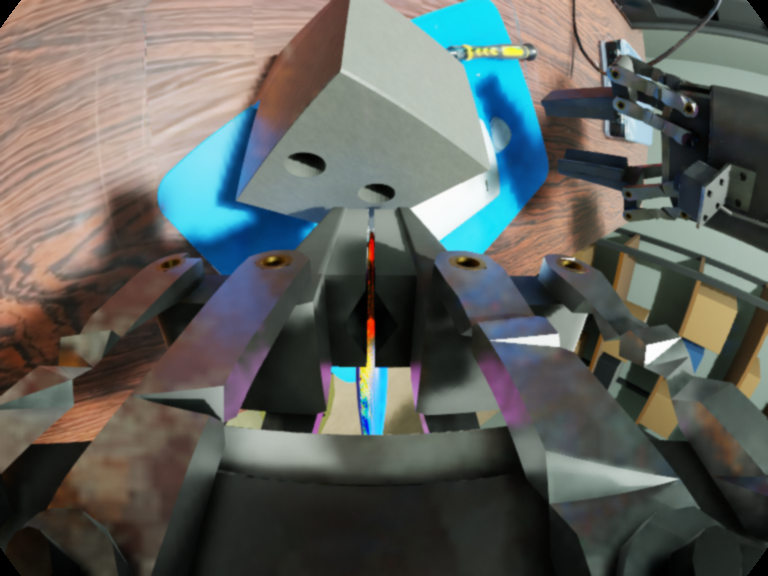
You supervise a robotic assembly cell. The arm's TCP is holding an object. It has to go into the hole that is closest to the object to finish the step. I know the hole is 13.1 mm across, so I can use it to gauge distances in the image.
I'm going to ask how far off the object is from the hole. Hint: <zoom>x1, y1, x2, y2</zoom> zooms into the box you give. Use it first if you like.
<zoom>240, 150, 440, 350</zoom>
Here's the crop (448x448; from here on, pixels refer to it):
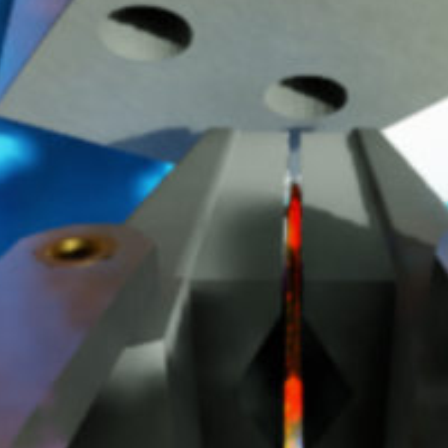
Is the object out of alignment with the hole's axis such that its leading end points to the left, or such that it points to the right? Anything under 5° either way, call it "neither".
neither
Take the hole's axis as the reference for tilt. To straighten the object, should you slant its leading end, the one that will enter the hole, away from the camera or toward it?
away
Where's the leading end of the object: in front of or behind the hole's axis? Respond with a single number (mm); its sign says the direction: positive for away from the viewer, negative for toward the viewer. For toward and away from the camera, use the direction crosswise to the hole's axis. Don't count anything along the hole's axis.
+1
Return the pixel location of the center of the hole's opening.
(306, 98)
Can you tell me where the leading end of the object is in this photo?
(295, 183)
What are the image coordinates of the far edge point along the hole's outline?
(305, 118)
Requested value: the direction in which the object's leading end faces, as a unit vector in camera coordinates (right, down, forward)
[0.00, -1.00, -0.08]
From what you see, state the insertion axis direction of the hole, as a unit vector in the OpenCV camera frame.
[-0.02, -0.97, 0.25]
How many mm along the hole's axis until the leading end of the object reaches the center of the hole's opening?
15 mm
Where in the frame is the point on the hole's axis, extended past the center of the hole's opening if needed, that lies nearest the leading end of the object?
(307, 181)
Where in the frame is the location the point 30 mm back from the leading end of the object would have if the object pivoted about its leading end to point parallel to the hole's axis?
(297, 383)
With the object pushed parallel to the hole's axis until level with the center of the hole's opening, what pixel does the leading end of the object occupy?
(294, 100)
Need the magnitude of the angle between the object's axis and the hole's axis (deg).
19°
